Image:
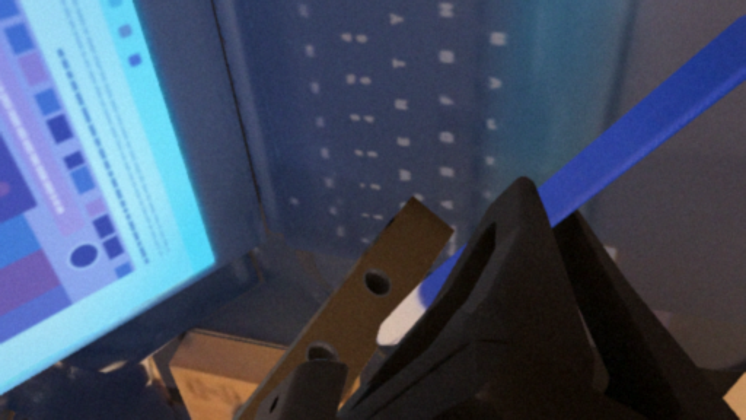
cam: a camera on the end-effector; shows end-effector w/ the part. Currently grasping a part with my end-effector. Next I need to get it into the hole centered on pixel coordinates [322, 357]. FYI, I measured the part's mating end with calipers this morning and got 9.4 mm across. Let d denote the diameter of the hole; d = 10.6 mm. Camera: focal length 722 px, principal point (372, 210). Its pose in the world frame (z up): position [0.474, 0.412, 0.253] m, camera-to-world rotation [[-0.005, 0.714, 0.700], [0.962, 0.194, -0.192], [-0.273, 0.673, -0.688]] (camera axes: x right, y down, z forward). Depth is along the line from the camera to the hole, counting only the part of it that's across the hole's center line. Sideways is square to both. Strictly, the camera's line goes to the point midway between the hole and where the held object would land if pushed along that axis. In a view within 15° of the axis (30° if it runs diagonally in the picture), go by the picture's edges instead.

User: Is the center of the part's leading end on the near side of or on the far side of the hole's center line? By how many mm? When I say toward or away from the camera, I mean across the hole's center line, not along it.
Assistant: 11.6 mm to the far side
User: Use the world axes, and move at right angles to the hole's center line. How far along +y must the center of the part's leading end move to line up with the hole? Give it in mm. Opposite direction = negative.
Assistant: -11.4
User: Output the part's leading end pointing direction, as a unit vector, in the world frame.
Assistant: [0.88, -0.48, -0.04]
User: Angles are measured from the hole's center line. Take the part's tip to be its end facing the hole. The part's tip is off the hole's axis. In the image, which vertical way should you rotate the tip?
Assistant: Down
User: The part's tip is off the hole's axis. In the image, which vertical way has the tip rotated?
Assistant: Up
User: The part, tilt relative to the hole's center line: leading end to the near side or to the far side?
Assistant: Far side
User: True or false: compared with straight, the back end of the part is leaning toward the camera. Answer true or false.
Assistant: true
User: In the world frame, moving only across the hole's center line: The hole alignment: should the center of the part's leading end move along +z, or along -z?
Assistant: +z
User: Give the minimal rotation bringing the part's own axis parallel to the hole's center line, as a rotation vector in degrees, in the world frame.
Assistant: [-1, -2, 1]
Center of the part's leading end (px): (380, 341)
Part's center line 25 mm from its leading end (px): (417, 311)
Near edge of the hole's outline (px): (312, 366)
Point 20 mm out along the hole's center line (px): (347, 332)
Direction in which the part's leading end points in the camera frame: [-0.45, 0.51, 0.73]
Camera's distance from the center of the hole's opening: 24.8 cm
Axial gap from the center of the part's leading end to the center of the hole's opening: 14.1 mm
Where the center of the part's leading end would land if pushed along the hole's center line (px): (361, 358)
